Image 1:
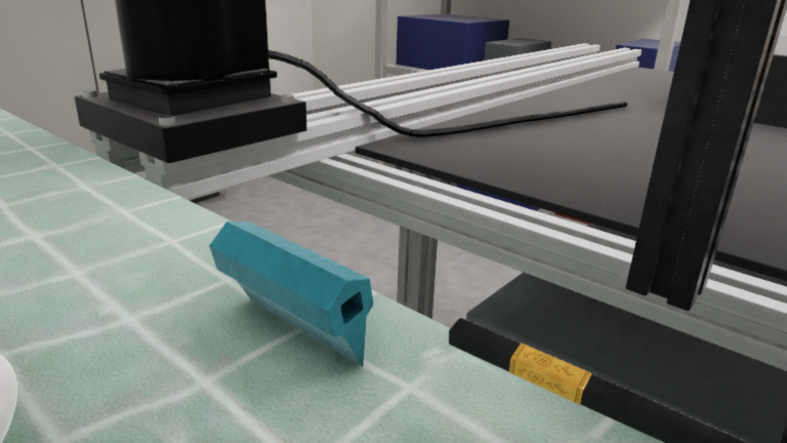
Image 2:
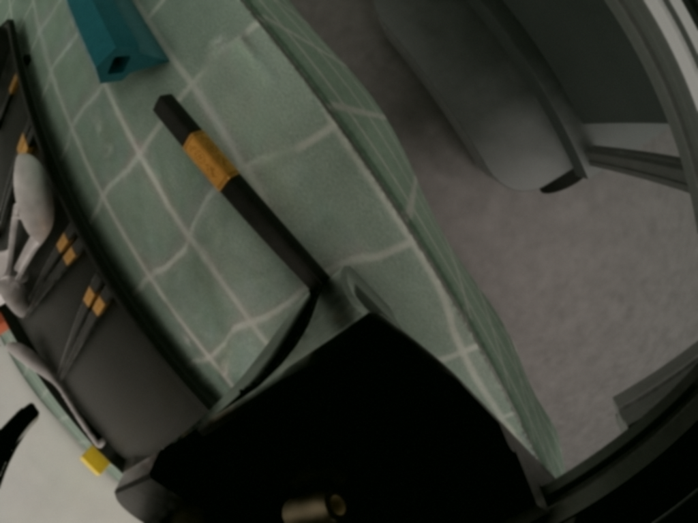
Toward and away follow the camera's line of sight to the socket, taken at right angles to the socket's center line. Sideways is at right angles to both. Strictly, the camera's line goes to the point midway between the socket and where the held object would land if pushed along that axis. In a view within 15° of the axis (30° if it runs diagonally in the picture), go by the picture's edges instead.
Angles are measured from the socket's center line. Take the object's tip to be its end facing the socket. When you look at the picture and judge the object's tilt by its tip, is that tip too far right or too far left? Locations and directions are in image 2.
The tip is too far left.
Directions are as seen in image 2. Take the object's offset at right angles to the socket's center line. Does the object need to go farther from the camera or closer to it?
Farther from the camera, by 6.6 mm.
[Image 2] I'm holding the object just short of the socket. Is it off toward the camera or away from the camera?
It's off toward the camera.
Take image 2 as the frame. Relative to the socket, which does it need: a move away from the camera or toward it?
away
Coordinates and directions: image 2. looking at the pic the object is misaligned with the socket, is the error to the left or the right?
to the right
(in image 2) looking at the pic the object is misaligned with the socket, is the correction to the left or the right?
to the left
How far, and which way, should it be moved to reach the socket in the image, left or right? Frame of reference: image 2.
6.2 mm left
